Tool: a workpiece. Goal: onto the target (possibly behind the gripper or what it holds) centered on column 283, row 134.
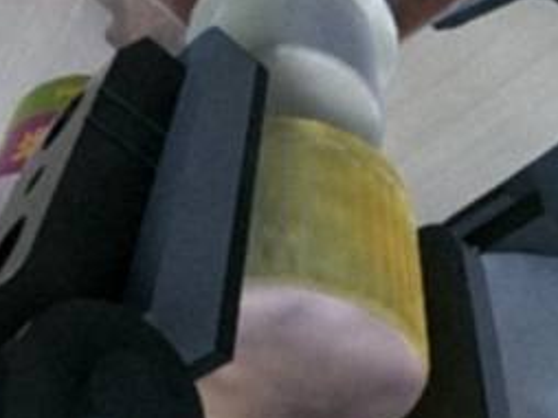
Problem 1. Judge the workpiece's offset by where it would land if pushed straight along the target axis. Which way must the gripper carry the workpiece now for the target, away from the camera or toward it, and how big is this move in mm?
Toward the camera, 4 mm.

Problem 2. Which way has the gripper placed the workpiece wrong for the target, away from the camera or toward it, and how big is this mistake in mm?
Away from the camera, 4 mm.

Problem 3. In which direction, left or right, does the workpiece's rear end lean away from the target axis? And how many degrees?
0.9 degrees right

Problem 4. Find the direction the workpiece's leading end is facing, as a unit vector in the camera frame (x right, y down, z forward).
[0.04, -0.72, 0.70]

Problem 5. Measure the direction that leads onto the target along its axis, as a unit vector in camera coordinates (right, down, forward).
[0.06, -0.72, 0.69]

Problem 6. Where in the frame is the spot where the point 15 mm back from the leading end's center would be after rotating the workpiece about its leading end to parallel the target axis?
(267, 329)

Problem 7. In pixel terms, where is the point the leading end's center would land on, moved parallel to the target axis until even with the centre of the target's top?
(282, 158)

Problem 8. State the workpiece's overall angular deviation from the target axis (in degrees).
1.0
